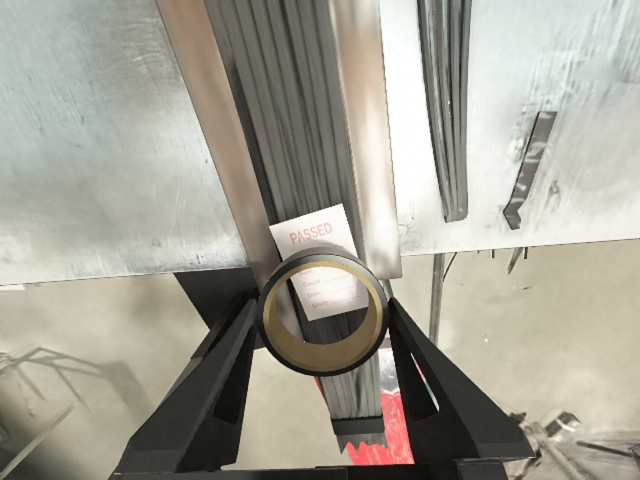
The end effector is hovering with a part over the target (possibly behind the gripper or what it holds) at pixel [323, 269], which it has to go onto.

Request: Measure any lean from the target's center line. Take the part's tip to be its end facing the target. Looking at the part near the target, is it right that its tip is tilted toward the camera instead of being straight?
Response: No
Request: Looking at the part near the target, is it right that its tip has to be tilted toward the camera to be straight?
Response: Yes
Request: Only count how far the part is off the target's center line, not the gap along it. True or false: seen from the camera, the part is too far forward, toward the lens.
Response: False
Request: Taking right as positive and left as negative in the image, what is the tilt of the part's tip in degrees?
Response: -2.5°
